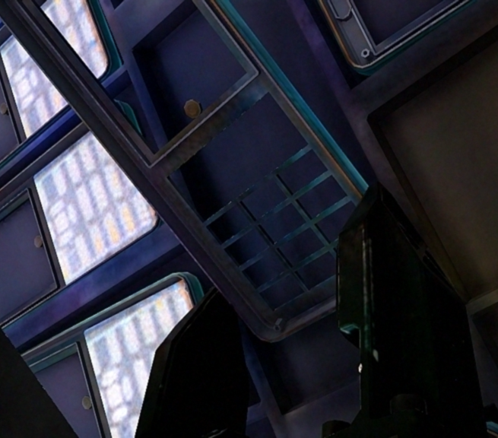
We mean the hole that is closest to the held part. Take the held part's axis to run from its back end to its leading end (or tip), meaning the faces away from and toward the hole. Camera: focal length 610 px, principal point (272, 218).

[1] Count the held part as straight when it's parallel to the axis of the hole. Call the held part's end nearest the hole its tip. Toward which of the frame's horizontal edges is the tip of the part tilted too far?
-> Toward the top edge

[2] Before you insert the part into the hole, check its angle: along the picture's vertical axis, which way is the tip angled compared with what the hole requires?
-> Up

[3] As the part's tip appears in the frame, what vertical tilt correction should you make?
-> Tip tilted down

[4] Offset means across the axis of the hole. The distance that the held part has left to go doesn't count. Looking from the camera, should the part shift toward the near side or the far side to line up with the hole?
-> Near side

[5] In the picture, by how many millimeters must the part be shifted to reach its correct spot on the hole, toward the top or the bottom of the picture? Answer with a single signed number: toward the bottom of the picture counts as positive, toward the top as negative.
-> +9 mm

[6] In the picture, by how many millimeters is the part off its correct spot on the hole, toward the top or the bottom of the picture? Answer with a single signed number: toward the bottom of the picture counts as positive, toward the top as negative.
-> -9 mm

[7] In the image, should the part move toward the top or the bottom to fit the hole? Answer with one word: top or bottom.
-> bottom

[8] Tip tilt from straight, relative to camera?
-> 16° away from the camera.

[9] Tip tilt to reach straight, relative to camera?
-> 16° toward the camera.

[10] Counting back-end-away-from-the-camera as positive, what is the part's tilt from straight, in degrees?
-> -16 degrees
